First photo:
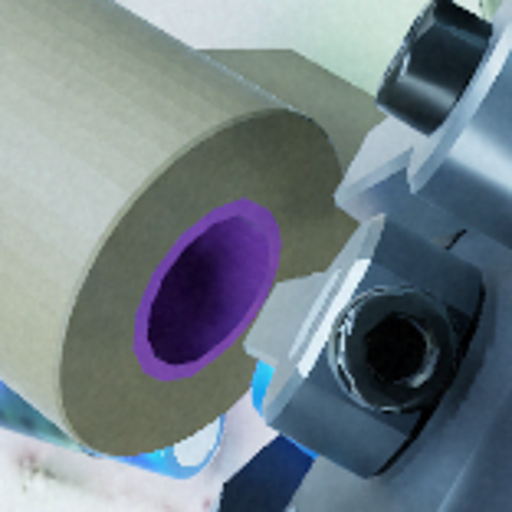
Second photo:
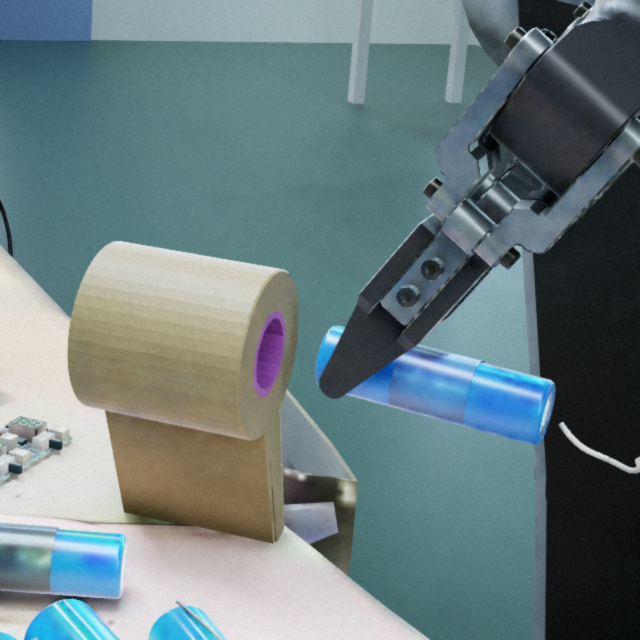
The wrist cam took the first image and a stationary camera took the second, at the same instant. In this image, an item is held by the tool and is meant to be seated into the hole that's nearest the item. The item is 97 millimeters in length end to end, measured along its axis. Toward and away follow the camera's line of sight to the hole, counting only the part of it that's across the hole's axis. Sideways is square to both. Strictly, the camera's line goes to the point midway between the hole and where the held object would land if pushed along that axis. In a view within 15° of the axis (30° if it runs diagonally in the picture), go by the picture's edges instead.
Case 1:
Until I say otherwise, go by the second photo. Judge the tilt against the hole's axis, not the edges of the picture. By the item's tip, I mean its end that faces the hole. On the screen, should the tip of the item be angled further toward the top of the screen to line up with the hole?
No
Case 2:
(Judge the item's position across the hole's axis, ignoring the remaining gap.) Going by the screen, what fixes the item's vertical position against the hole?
Bring it lower
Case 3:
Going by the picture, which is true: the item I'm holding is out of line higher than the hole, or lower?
higher
